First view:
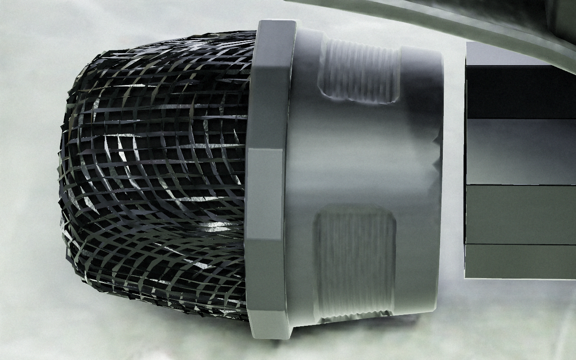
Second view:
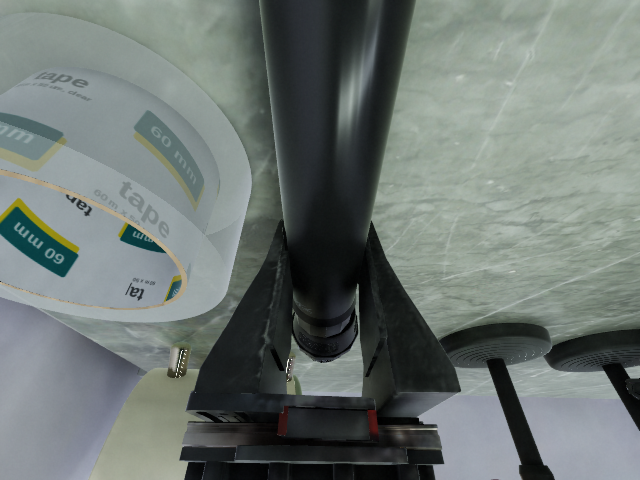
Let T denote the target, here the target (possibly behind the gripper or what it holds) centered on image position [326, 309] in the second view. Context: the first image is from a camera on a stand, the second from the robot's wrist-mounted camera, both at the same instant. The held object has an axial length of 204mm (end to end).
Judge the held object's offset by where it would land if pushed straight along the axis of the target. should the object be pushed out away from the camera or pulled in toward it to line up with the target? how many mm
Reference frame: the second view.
pushed out away from the camera, 2.4 mm
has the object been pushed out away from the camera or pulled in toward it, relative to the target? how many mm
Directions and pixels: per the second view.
pulled in toward the camera, 2.4 mm
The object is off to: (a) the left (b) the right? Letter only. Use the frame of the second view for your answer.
a
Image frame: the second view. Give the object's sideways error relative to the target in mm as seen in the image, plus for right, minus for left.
-2.0 mm
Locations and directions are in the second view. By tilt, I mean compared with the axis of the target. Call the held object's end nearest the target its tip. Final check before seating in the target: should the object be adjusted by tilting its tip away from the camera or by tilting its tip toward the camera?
It should be adjusted by tilting its tip 2° toward the camera.
